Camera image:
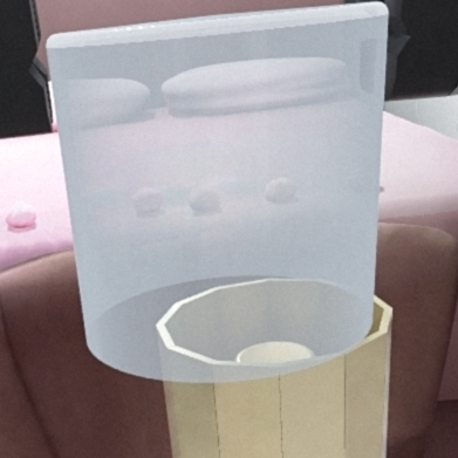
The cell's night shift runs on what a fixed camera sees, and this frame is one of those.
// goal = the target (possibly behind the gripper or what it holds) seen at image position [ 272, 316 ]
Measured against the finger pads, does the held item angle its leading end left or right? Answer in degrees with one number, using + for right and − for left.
0
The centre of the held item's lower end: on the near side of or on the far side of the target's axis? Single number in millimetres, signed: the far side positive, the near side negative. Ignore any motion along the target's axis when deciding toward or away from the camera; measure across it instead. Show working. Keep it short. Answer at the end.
Leading end at x=227, y=321, target at x=272, y=316
Gap along the axis ≈ 3.1 mm
Pushed straight on, it lands at x=228, y=338
Its miss has a component of 19.3 px to the near side
Scale that way ≈ 2.13 px/mm
Offset = 19.3 / 2.13 = 9.1 mm
So: -9.1
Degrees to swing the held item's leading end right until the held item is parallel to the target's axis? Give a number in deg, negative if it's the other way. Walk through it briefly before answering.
Leading end at x=227, y=321
30 mm back along its center line: x=216, y=137
If it were straight, that would be at x=213, y=137
The difference has a component of 3.0 px right
At about 6.56 px/mm, that's 3.0 / 6.56 = 0.5 mm
Its rear end leans asin(0.5 / 30) = 1° that way, so its leading end points left
So: 1
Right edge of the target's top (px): x=392, y=307
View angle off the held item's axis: 69°
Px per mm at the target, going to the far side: 2.0
